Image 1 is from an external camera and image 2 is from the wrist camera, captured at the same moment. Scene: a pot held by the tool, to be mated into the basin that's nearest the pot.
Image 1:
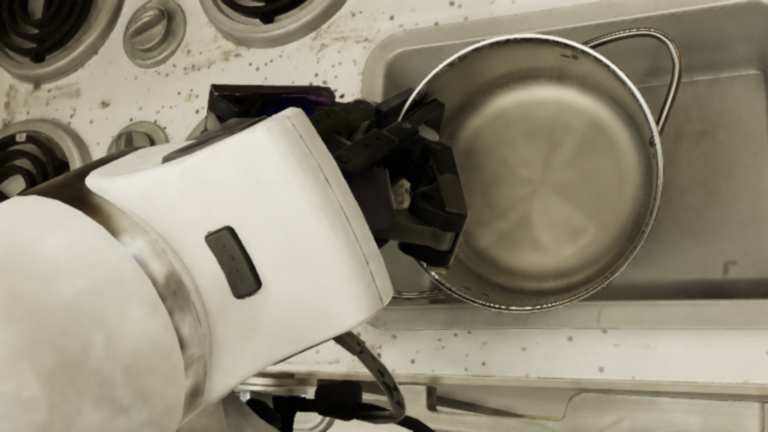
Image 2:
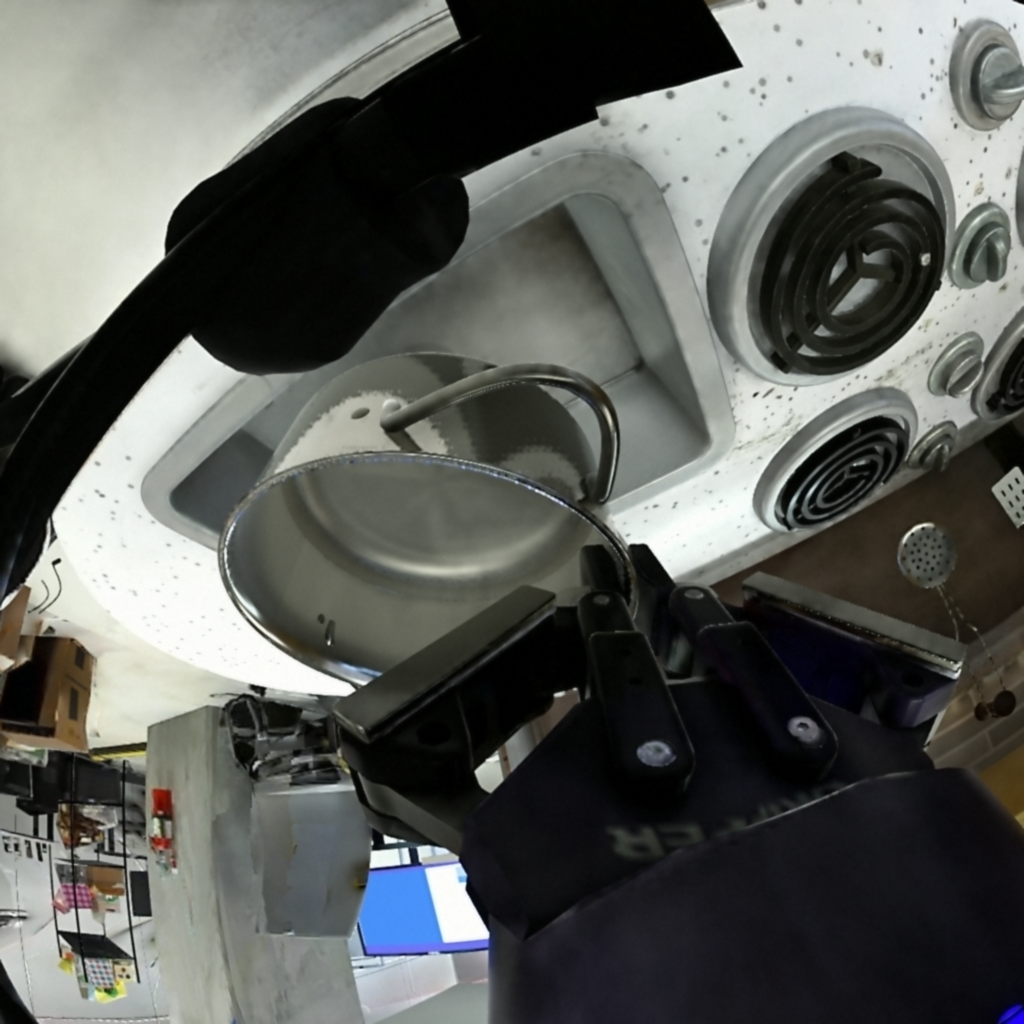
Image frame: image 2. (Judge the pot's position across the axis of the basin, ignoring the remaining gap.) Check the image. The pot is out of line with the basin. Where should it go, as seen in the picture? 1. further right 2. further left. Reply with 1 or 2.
1

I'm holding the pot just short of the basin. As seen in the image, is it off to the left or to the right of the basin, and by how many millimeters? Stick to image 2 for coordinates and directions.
To the left, 3 mm

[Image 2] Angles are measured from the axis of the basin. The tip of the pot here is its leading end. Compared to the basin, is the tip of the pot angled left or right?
Right.

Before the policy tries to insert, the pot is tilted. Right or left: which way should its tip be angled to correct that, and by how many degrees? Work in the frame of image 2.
Left, 11.2 degrees

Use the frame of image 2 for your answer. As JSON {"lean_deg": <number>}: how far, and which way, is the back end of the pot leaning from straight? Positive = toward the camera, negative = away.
{"lean_deg": 7.6}

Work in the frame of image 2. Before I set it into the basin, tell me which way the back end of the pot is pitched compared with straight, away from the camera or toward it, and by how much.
Toward the camera by 7.6°

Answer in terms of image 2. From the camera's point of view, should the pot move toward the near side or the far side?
Toward the far side.

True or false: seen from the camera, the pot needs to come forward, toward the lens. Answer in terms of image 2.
False

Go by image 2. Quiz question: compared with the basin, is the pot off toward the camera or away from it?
Toward it
